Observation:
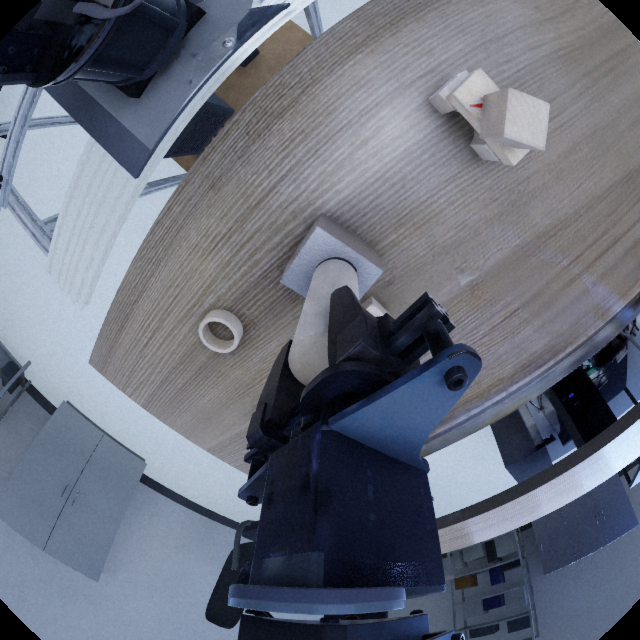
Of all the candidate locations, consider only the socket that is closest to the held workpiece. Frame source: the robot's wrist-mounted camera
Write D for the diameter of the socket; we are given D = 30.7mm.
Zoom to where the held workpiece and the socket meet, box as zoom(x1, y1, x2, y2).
zoom(280, 220, 460, 400)
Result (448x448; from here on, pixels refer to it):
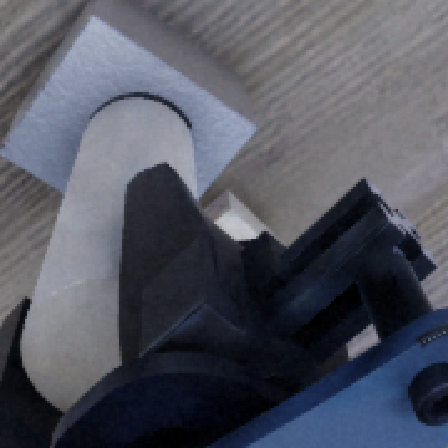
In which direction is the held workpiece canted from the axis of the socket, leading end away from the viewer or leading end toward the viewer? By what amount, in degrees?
away, 3°
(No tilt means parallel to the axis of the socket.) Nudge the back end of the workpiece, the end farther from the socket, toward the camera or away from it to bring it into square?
Away from it
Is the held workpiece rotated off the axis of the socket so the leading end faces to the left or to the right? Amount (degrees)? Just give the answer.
right, 1°
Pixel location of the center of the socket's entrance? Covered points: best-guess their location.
x=138, y=145
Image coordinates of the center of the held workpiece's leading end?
x=137, y=151
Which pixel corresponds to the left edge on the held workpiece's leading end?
x=81, y=147
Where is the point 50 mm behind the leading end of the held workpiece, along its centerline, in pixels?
x=126, y=239
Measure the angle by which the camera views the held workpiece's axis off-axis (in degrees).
21°
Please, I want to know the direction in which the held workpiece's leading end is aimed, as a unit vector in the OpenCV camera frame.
[0.09, -0.48, 0.87]
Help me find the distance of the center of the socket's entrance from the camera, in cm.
19.7 cm
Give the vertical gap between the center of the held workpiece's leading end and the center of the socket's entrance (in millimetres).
3 mm
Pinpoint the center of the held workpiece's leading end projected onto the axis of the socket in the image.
x=138, y=150
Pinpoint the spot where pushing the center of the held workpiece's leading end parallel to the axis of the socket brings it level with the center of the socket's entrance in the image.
x=137, y=146
